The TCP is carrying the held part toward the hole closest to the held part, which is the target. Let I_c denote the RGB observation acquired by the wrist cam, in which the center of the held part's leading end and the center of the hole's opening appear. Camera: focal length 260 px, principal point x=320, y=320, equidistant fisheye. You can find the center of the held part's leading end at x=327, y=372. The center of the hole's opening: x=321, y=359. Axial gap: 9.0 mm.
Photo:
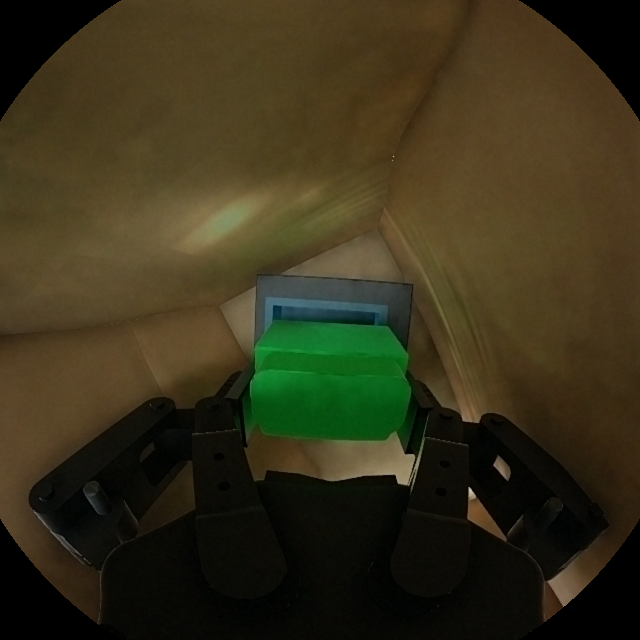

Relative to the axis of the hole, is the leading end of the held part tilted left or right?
Left

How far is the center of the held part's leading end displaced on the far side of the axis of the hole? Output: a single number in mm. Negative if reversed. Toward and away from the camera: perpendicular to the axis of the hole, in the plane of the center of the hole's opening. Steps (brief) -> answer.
Leading end at x=327, y=372, hole at x=321, y=359
Gap along the axis ≈ 9.0 mm
Pushed straight in, it lands at x=329, y=368
Its miss has a component of 6.4 px away from the camera
Scale that way ≈ 1.62 px/mm
Offset = 6.4 / 1.62 = 4.0 mm
So: 4.0

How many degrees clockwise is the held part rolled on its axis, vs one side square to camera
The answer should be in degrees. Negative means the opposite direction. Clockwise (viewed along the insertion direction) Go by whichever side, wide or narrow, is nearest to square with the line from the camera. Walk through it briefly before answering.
Across its leading end, its midline runs from x=274, y=369 to x=381, y=375
Square to the camera, that would run from x=274, y=372 to x=381, y=372
So it's rolled about 3° clockwise
So: 3

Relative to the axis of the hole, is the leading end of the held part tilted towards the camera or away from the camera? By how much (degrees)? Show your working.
Leading end at x=327, y=372
50 mm back along its center line: x=327, y=431
If it were straight, that would be at x=316, y=414
The difference has a component of 14.4 px away from the camera
At about 2.22 px/mm, that's 14.4 / 2.22 = 6.5 mm
Its rear end leans asin(6.5 / 50) = 7° that way, so its leading end points towards the camera
So: Towards, 7°

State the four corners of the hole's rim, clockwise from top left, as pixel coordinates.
x=273, y=305, x=379, y=312, x=368, y=408, x=270, y=398

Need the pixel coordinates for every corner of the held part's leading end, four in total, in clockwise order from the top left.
x=273, y=319, x=388, y=326, x=373, y=416, x=275, y=410

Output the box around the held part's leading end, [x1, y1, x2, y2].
[273, 319, 388, 416]

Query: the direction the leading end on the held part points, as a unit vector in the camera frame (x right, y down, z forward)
[0.03, -0.28, 0.96]

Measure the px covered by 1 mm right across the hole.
1.7
